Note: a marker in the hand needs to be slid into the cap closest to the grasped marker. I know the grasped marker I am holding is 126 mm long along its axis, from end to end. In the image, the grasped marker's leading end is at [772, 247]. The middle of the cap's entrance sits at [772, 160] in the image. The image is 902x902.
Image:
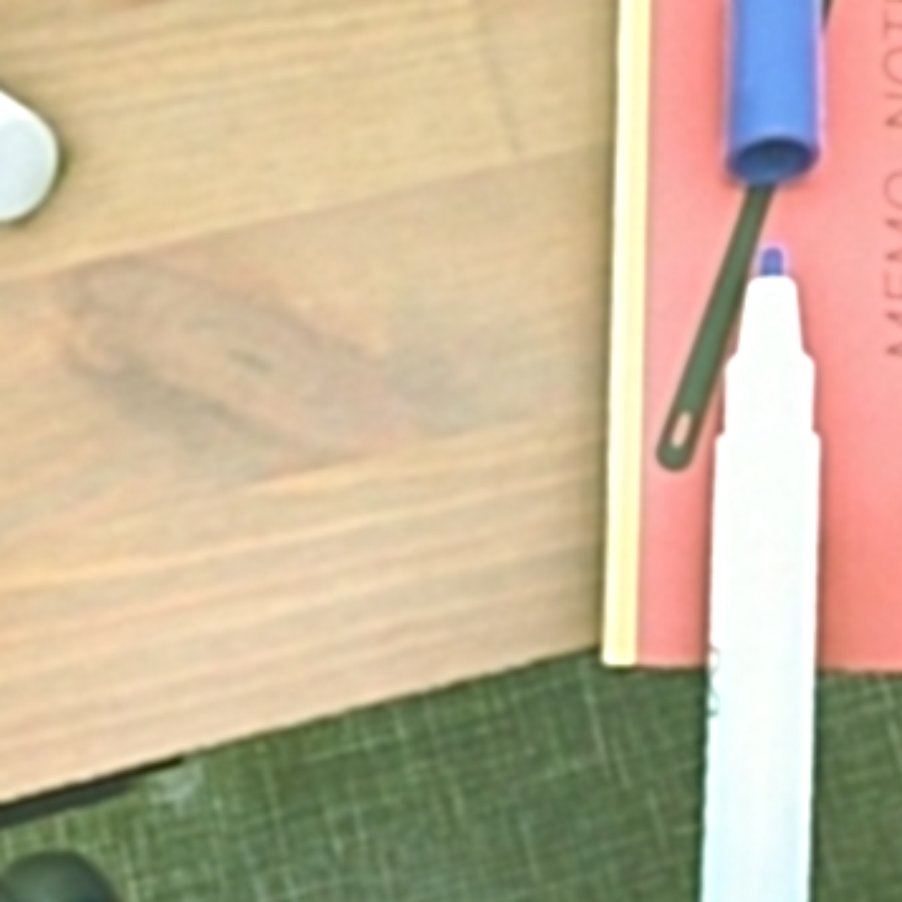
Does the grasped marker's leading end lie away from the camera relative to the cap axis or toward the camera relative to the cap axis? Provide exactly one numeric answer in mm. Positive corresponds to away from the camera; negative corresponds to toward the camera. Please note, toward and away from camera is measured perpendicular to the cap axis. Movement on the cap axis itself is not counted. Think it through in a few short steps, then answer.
Leading end at [772, 247], cap at [772, 160]
Gap along the axis ≈ 15.7 mm
Pushed straight in, it lands at [773, 149]
Its miss has a component of 11.7 px toward the camera
Scale that way ≈ 3.62 px/mm
Offset = 11.7 / 3.62 = 3.2 mm
So: -3.2
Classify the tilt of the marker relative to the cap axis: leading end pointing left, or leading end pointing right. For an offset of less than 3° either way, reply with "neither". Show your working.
Leading end at [772, 247]
50 mm back along its center line: [762, 578]
If it were straight, that would be at [770, 576]
The difference has a component of 7.6 px left
At about 6.95 px/mm, that's 7.6 / 6.95 = 1.1 mm
Its tail end leans asin(1.1 / 50) = 1° that way, so its leading end points right
So: neither
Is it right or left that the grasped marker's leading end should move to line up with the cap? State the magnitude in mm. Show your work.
Leading end at [772, 247], cap at [772, 160]
Gap along the axis ≈ 15.7 mm
Pushed straight in, it lands at [773, 149]
Its miss has a component of 0.8 px right
Scale that way ≈ 6.67 px/mm
Offset = 0.8 / 6.67 = 0.1 mm
So: left, 0.1 mm
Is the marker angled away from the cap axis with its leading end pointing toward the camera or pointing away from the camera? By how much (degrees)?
toward, 4°
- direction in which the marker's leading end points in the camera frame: [0.03, -1.00, 0.02]
